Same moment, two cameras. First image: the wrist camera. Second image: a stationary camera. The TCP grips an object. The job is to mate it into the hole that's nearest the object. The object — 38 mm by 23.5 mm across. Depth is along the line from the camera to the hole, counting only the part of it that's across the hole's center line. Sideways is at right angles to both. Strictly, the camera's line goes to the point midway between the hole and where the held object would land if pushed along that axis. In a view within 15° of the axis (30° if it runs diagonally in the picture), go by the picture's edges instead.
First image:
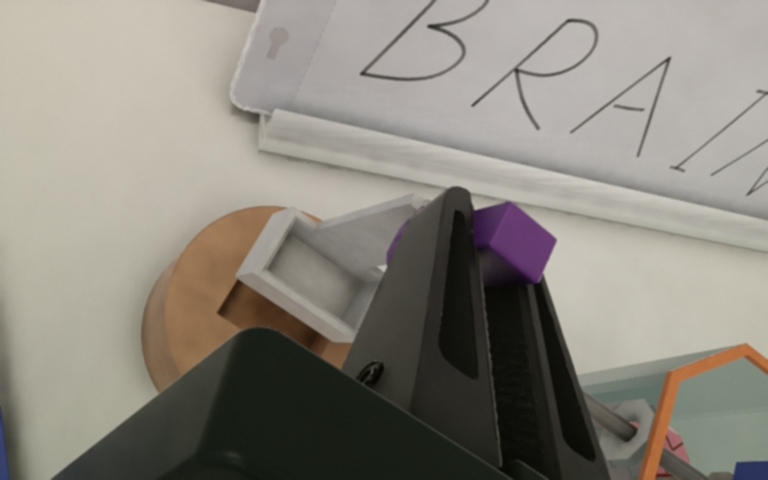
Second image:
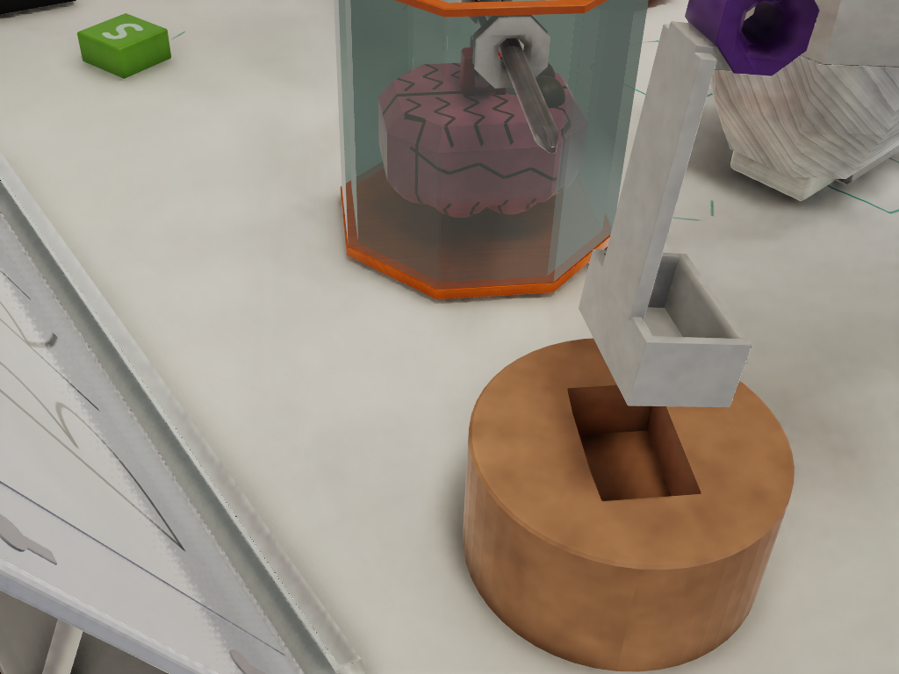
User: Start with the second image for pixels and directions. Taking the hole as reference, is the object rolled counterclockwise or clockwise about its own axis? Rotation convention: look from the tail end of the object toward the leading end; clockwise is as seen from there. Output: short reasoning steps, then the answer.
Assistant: Across its leading end, its midline runs from (600, 354) to (697, 356)
Matched to the hole, that would run from (600, 353) to (698, 358)
So it's rolled about 2° counterclockwise
Answer: Counterclockwise
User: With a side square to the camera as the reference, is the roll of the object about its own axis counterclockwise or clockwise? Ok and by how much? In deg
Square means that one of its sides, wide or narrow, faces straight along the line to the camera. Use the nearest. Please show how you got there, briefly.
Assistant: Across its leading end, its midline runs from (600, 354) to (697, 356)
Square to the camera, that would run from (599, 341) to (701, 370)
So it's rolled about 27° counterclockwise
Answer: 27 degrees counterclockwise
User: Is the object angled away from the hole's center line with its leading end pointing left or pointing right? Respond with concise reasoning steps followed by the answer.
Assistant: Leading end at (649, 355)
50 mm back along its center line: (711, 145)
If it were straight, that would be at (688, 157)
The difference has a component of 20.4 px right
At about 5.26 px/mm, that's 20.4 / 5.26 = 3.9 mm
Its tail end leans asin(3.9 / 50) = 4° that way, so its leading end points left
Answer: Left
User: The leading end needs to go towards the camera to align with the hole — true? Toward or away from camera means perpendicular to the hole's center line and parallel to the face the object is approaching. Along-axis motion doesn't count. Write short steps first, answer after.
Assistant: The second image: leading end at (649, 355), hole at (629, 438)
The first image: leading end at (303, 278), hole at (281, 314)
Let g be the gap along the axis, d the offset away from the second image's camera, and s the offset to the right in the second image
s ≈ 0.9 mm
In the second image it looks 18.8 mm out along the axis: 0.72 g + 0.69 d = 18.8
In the first image it looks -6.5 mm across the axis (down is positive): 0.99 d + 0.13 s = -6.5
Solving: g = 32.5 mm, d = -6.7 mm
Answer: No
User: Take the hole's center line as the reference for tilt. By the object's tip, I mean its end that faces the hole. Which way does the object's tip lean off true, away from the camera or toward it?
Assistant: Toward
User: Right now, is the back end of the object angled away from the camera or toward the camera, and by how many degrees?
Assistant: Away from the camera, 9 degrees
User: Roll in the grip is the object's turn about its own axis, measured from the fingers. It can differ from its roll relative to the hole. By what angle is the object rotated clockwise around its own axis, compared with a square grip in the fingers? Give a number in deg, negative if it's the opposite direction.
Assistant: 1
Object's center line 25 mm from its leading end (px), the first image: (339, 272)
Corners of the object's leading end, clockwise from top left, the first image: (272, 213), (367, 280), (334, 342), (234, 276)
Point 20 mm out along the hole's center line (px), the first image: (303, 302)
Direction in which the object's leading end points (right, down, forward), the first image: [-0.49, 0.11, 0.87]
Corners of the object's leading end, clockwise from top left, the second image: (577, 308), (669, 312), (730, 408), (627, 406)
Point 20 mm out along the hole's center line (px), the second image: (641, 377)
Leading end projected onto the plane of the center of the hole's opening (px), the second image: (629, 457)
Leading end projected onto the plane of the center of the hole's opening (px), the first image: (268, 300)
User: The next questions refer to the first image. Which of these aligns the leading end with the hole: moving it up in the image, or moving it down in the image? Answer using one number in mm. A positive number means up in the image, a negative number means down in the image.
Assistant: -6.5
